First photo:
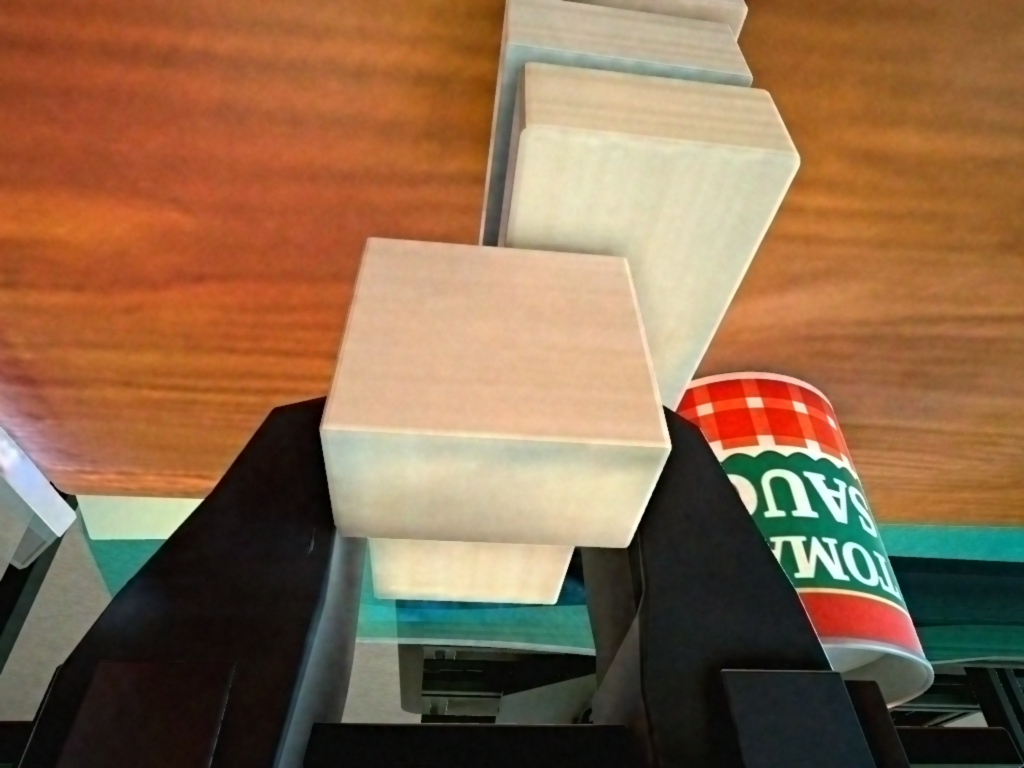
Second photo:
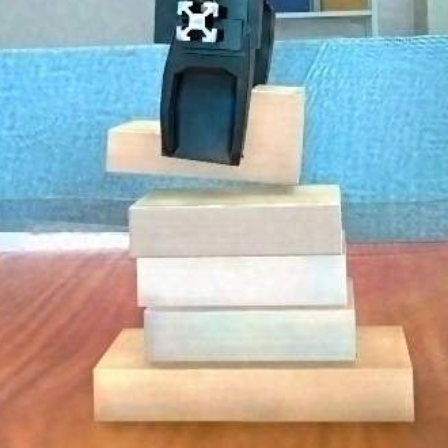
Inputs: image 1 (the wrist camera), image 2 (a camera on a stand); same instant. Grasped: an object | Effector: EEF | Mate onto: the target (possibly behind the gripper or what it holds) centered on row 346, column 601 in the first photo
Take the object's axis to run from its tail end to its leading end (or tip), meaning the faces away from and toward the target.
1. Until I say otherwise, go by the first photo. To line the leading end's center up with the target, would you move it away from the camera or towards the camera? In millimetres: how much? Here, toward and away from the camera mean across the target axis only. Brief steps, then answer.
The first photo: leading end at (480, 419), target at (601, 346)
The second photo: leading end at (208, 170), target at (239, 194)
Let g be the gap along the axis, d the offset away from the first photo's camera, and s the offset to the right in the first photo
s ≈ -17.4 mm
In the first photo it looks 8.3 mm out along the axis: 0.74 g + 0.66 d + 0.08 s = 8.3
In the second photo it looks -10.0 mm across the axis (right is positive): -1.0 d + 0.04 s = -10.0
Solving: g = 4.8 mm, d = 9.3 mm
Final answer: Towards, 9.3 mm

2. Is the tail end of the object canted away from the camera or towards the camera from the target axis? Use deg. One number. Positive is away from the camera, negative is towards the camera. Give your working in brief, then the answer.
If it were straight, the object would be seen about 54° from end-on
It's seen about 49° from end-on
Its tail end leans 54 - 49 = 5° towards the camera, so its leading end points away from the camera
Final answer: -5

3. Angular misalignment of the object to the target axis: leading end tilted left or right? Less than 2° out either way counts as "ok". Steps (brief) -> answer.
Leading end at (480, 419)
20 mm back along its center line: (477, 542)
If it were straight, that would be at (476, 549)
The difference has a component of 2.4 px right
At about 8.04 px/mm, that's 2.4 / 8.04 = 0.3 mm
Its tail end leans asin(0.3 / 20) = 1° that way, so its leading end points left
Final answer: ok

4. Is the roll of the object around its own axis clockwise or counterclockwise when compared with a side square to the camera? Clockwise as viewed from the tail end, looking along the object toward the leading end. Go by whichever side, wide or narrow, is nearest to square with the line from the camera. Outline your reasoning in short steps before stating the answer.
Across its leading end, its midline runs from (376, 413) to (582, 425)
Square to the camera, that would run from (376, 417) to (582, 421)
So it's rolled about 3° clockwise
Final answer: Clockwise

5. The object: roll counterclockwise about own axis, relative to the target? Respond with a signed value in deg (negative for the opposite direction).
+1

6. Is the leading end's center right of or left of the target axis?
Left

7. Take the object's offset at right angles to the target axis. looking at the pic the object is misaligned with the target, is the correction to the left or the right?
to the right
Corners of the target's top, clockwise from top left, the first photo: (518, 124), (811, 155), (648, 471), (474, 461)
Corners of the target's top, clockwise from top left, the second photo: (126, 207), (152, 186), (340, 182), (341, 203)
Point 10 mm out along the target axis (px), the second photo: (238, 161)
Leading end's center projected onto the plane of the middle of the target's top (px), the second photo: (208, 185)
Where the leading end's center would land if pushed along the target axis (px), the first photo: (481, 393)
